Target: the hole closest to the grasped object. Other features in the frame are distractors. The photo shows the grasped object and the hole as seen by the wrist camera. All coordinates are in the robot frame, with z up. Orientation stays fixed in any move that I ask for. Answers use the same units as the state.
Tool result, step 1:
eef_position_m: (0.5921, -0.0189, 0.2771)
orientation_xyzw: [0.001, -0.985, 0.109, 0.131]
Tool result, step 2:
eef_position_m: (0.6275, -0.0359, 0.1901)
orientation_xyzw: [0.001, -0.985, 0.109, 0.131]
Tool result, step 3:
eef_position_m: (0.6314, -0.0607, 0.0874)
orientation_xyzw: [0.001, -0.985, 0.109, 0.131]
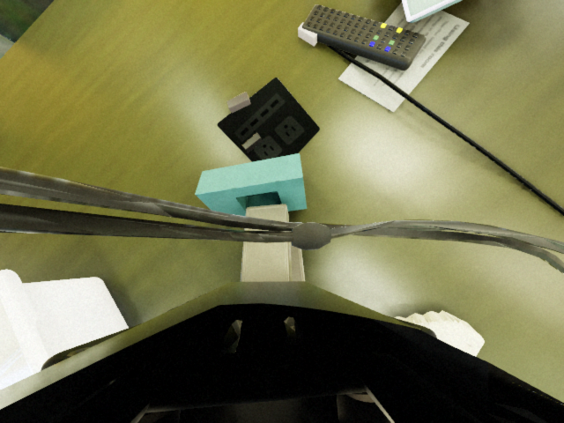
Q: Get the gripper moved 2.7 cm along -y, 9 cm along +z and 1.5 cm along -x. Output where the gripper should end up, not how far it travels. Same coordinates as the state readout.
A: (0.6164, -0.0877, 0.1774)
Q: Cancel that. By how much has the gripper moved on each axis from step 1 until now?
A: (0.0393, -0.0418, -0.1897)
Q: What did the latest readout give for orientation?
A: [0.001, -0.985, 0.109, 0.131]
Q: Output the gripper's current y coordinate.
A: -0.0607
